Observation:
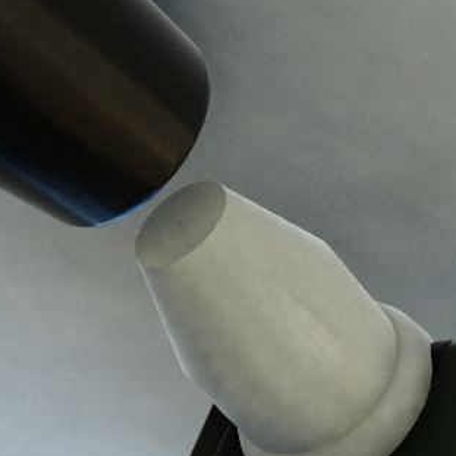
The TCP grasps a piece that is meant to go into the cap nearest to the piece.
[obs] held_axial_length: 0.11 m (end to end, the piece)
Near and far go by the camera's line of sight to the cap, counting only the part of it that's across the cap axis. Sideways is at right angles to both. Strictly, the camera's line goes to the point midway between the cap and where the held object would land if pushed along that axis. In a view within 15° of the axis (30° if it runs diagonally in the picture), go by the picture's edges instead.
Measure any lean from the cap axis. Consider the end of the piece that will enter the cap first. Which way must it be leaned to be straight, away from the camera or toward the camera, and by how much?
Toward the camera, 6.1°
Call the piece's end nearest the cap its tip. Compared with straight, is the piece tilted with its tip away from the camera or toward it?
It's tilted with its tip away from the camera.
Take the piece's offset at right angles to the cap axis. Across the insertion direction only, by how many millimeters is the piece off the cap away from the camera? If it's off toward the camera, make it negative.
-3.0 mm
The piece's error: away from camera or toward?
Toward the camera.
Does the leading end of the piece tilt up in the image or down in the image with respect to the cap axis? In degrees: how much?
Up, 10.6 degrees
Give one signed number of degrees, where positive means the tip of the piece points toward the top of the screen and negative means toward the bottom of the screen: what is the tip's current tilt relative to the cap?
10.6
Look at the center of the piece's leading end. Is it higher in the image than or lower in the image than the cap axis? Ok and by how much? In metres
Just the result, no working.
Lower, 0.0030 m
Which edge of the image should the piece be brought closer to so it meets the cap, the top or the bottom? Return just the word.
top
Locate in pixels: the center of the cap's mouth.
(128, 132)
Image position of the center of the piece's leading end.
(179, 222)
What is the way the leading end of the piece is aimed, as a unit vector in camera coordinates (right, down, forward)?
[-0.54, -0.68, -0.49]
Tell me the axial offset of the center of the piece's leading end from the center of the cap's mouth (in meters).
0.0061 m
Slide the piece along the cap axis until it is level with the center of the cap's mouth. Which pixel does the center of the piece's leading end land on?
(121, 181)
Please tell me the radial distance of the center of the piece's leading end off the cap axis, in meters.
0.0042 m
